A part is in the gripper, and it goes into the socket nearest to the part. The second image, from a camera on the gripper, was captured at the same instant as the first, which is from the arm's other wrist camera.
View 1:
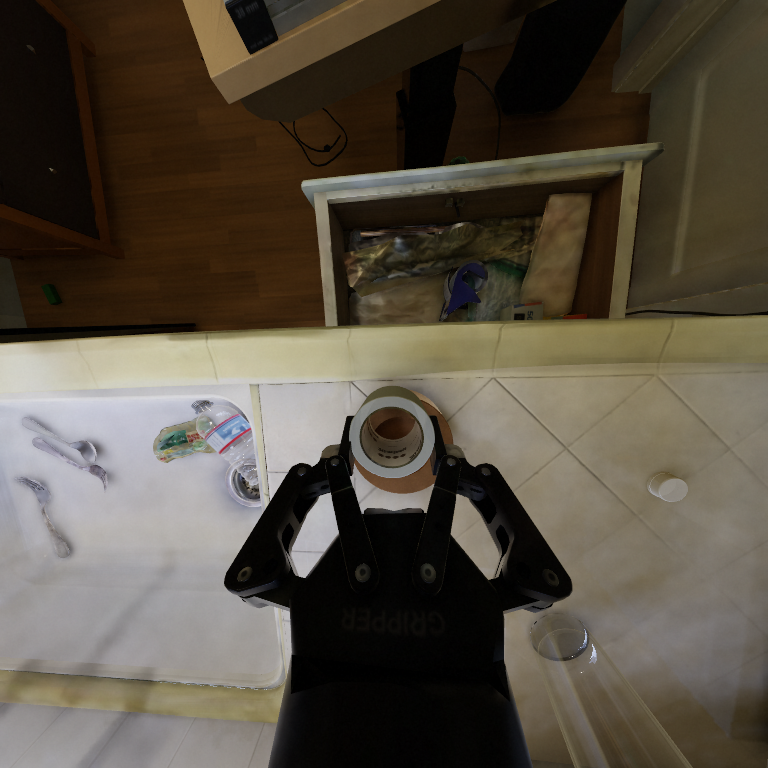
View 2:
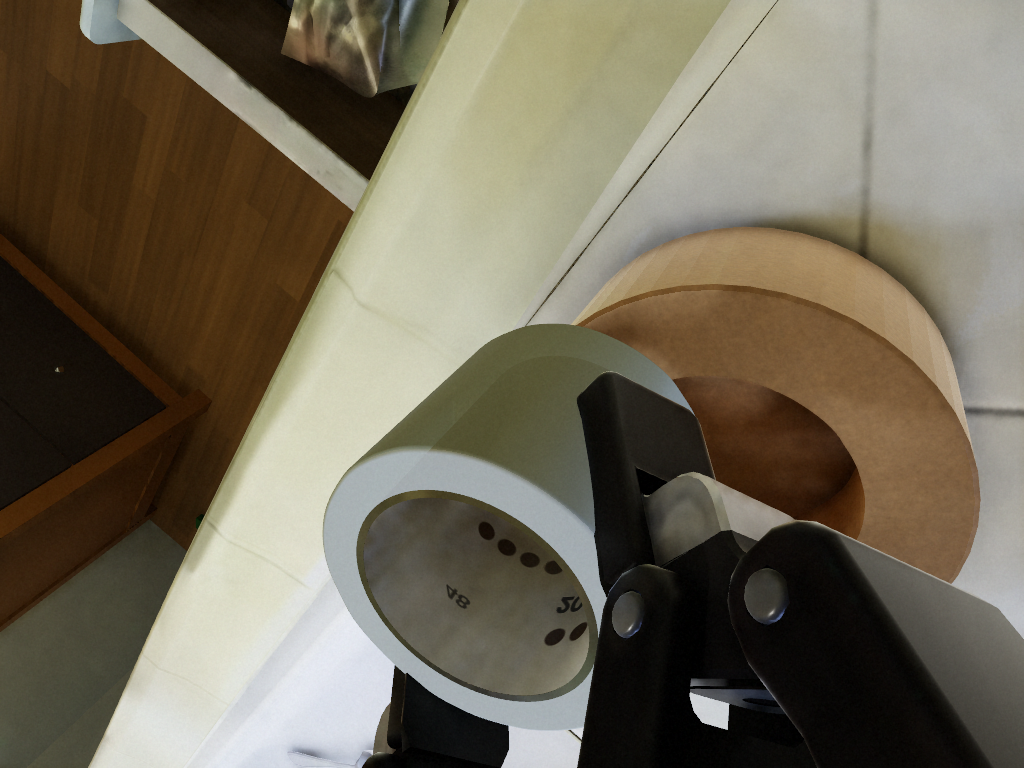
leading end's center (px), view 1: [392, 417]
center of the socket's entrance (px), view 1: [401, 446]
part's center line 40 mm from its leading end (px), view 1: [391, 434]
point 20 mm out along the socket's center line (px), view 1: [401, 456]
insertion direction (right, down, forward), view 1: [0.07, -0.14, 0.99]
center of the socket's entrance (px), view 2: [716, 494]
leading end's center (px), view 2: [570, 446]
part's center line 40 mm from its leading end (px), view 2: [490, 570]
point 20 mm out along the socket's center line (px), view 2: [699, 553]
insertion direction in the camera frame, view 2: [0.40, -0.46, 0.79]
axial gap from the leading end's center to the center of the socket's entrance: 12 mm
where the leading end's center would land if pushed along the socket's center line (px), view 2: [588, 418]
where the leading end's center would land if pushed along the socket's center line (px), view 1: [392, 414]
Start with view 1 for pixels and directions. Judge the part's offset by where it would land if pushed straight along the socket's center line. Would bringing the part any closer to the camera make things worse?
Yes
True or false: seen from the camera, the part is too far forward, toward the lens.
True
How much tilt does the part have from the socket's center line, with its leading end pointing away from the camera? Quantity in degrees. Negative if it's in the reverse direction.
1
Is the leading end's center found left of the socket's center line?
yes
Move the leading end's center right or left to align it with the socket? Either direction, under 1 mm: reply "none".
right
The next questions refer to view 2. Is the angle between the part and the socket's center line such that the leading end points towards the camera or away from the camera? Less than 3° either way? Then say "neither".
neither
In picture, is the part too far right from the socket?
No
